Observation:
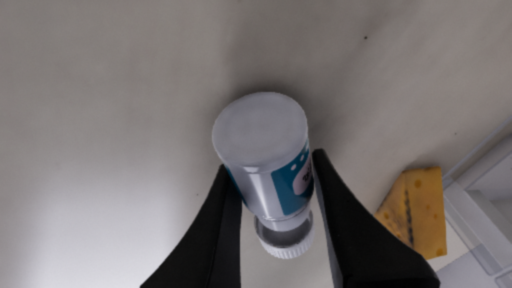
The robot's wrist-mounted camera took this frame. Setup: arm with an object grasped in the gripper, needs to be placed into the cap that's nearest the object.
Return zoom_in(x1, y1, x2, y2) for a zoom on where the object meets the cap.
zoom_in(180, 50, 410, 280)
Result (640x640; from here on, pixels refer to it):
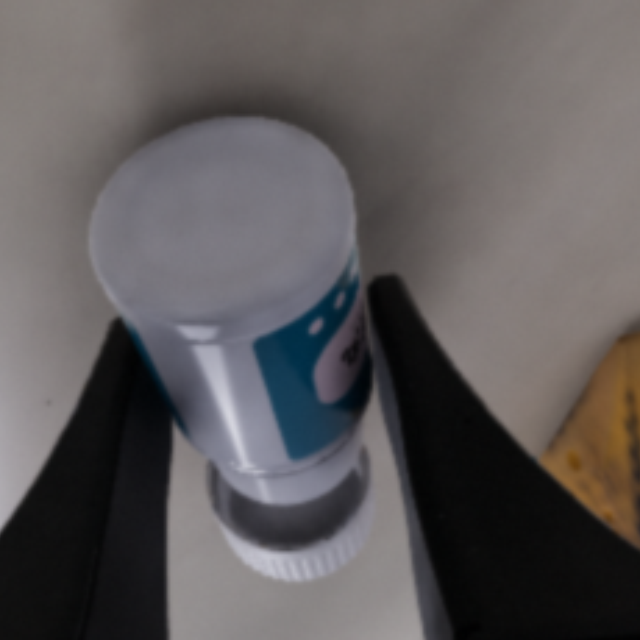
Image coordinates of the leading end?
[285, 430]
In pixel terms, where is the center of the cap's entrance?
[286, 469]
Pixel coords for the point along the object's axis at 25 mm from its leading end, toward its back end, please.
[265, 365]
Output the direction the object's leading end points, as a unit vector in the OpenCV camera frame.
[0.21, 0.61, 0.76]
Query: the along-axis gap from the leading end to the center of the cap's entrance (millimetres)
17.0
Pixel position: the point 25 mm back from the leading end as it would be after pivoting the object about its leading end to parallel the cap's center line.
[265, 363]
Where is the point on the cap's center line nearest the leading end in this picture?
[274, 432]
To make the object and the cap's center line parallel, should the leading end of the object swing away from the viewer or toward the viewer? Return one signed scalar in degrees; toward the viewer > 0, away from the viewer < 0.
1
